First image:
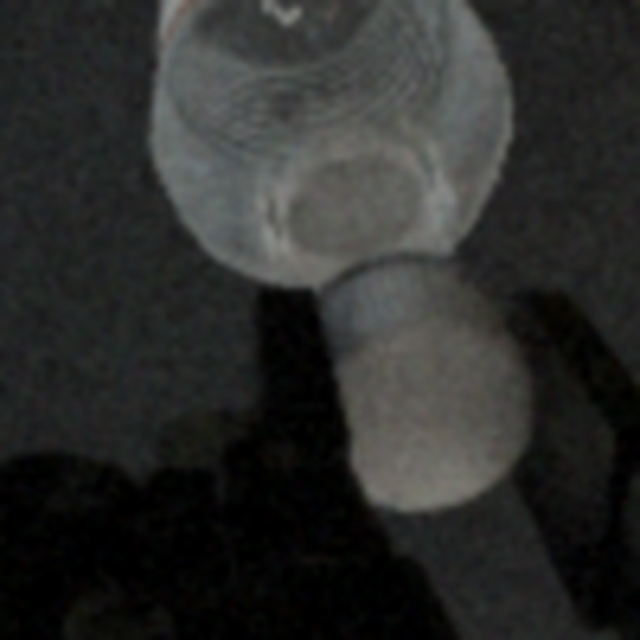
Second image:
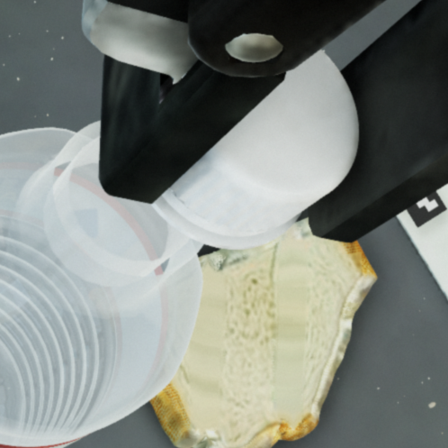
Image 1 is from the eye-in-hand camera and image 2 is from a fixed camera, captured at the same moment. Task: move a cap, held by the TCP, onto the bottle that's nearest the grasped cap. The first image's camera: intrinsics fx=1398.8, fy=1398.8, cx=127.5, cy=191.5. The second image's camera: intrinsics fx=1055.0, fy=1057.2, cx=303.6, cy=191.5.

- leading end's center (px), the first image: (400, 350)
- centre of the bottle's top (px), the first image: (360, 230)
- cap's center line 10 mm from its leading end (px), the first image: (414, 390)
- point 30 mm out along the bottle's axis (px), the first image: (390, 327)
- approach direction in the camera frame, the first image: [0.04, -0.36, 0.93]
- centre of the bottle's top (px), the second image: (136, 195)
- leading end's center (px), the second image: (219, 155)
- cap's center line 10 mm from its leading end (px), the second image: (253, 125)
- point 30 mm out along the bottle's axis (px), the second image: (214, 117)
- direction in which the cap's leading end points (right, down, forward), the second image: [-0.50, 0.36, 0.79]
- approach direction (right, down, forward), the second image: [-0.48, 0.35, 0.80]
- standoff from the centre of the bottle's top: 27.8 mm
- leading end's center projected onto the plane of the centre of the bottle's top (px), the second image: (145, 222)
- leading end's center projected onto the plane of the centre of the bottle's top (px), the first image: (371, 258)

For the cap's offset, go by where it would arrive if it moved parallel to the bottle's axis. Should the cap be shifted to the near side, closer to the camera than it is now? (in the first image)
Yes
